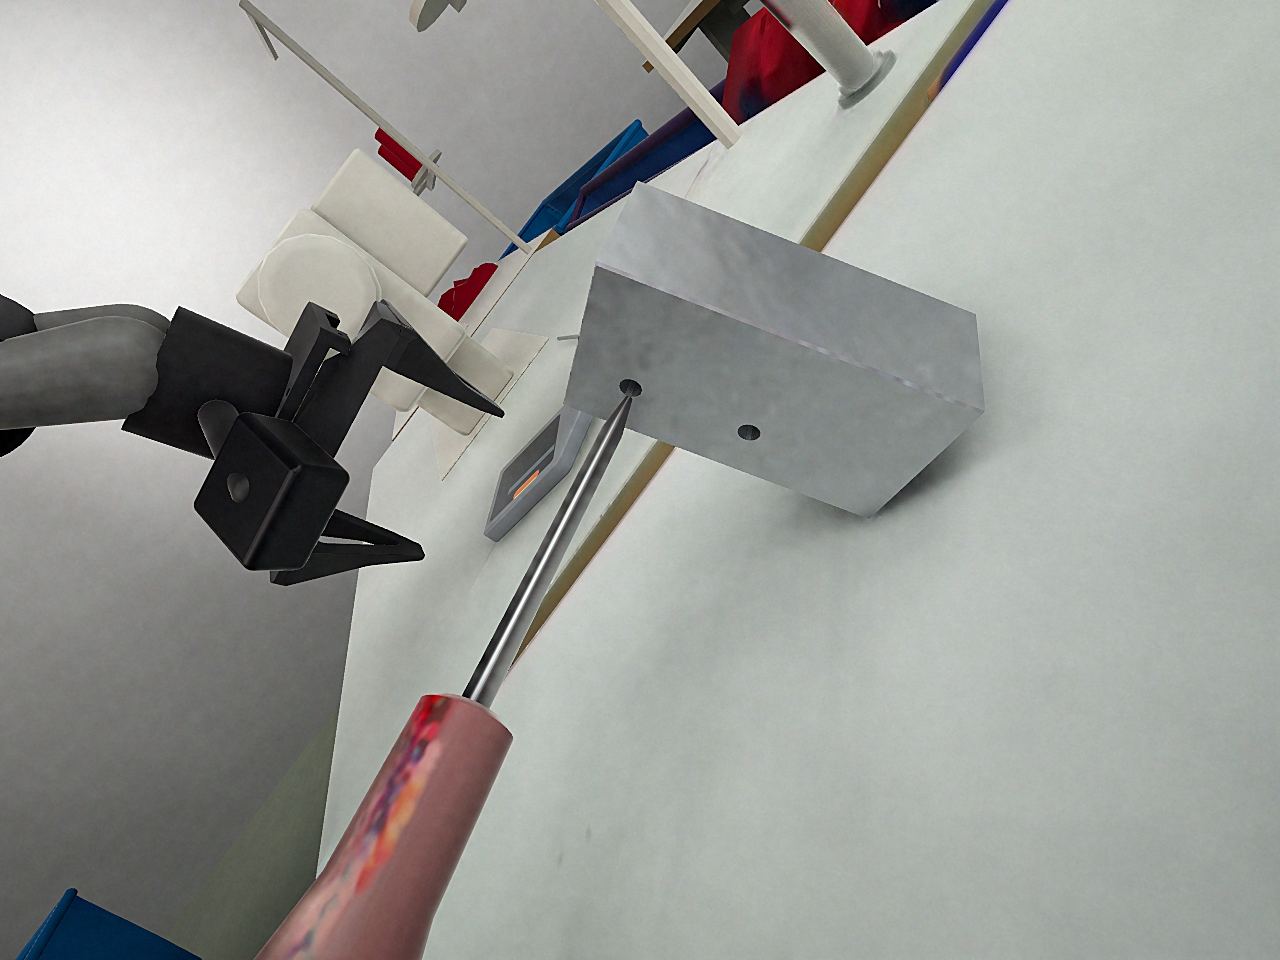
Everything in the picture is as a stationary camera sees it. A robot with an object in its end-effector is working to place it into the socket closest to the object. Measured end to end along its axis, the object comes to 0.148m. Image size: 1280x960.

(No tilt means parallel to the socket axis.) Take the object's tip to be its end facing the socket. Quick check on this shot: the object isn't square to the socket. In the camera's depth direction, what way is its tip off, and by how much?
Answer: Away from the camera, 3°

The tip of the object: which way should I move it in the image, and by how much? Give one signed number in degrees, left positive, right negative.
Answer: 4°

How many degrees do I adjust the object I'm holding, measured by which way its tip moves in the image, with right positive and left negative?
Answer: -4°

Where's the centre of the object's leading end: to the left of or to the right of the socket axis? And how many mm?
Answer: 0 mm

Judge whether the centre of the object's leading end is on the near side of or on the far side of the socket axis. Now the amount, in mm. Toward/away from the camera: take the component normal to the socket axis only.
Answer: 0 mm
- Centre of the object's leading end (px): (628, 399)
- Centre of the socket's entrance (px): (630, 388)
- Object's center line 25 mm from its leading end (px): (589, 477)
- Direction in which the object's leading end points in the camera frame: [0.31, -0.71, 0.63]
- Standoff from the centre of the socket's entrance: 3 mm
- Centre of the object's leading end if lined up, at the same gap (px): (627, 397)
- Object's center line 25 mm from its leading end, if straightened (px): (596, 484)
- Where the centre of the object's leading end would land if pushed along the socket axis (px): (632, 389)
